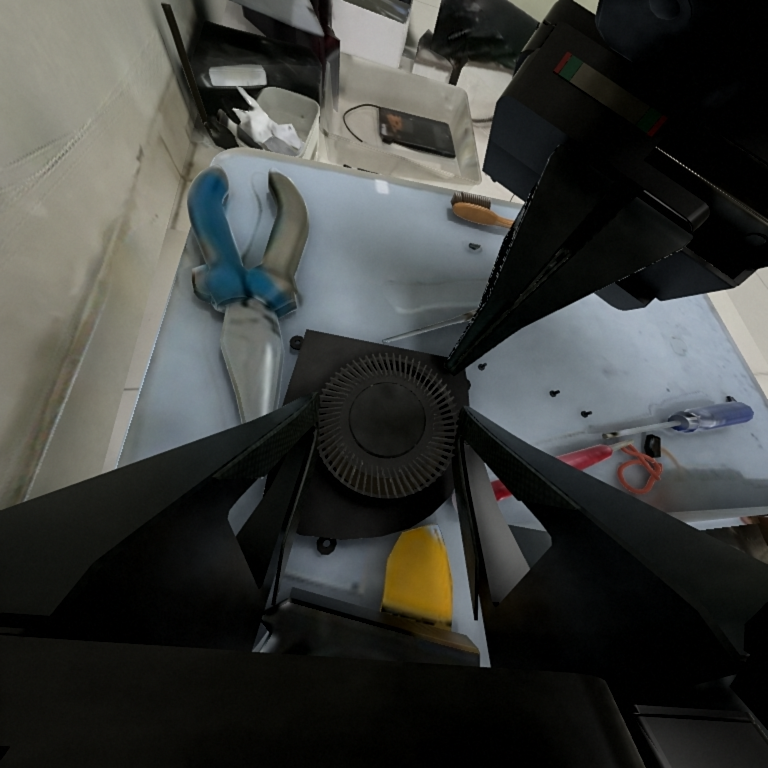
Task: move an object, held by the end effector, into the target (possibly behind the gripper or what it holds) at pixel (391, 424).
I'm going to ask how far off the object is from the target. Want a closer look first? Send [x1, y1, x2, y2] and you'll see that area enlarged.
[290, 270, 550, 530]
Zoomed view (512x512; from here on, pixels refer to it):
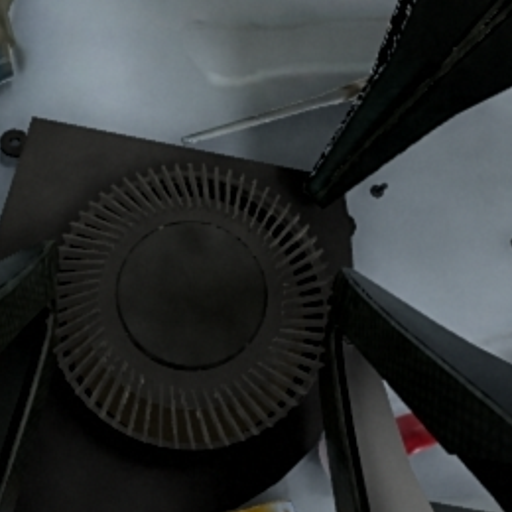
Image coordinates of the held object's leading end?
(190, 296)
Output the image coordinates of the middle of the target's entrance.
(200, 304)
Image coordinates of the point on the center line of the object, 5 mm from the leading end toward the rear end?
(192, 290)
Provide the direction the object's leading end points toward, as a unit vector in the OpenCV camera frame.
[-0.05, 0.38, 0.92]
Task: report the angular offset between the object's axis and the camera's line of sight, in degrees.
15°
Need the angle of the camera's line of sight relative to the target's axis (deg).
18°
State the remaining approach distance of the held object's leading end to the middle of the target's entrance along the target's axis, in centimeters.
0.81 cm
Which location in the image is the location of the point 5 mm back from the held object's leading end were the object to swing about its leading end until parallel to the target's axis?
(195, 291)
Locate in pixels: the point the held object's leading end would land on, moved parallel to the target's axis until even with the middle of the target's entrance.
(182, 304)
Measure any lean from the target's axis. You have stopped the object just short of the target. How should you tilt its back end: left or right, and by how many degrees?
Right, 9°
